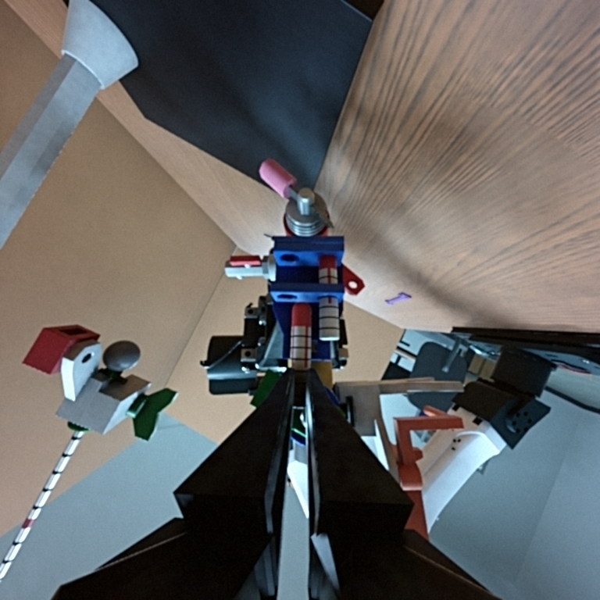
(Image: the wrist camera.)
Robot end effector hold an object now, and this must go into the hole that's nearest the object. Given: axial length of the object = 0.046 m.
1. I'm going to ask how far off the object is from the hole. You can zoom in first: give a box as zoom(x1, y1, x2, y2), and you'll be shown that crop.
zoom(260, 280, 380, 400)
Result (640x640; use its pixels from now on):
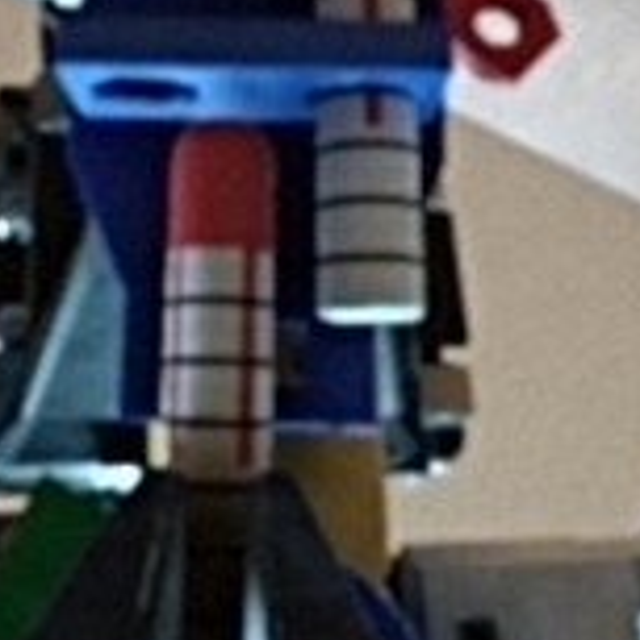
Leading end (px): [224, 124]
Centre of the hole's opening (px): [147, 91]
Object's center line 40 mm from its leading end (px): [212, 593]
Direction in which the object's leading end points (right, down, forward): [0.03, -0.97, 0.26]
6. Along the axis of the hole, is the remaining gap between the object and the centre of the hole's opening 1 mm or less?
No
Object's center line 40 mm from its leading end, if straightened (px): [215, 592]
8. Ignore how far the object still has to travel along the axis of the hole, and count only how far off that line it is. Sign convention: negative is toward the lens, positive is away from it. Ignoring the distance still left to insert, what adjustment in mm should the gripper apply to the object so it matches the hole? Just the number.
3
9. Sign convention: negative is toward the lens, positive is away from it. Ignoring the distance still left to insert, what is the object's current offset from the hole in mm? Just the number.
-3
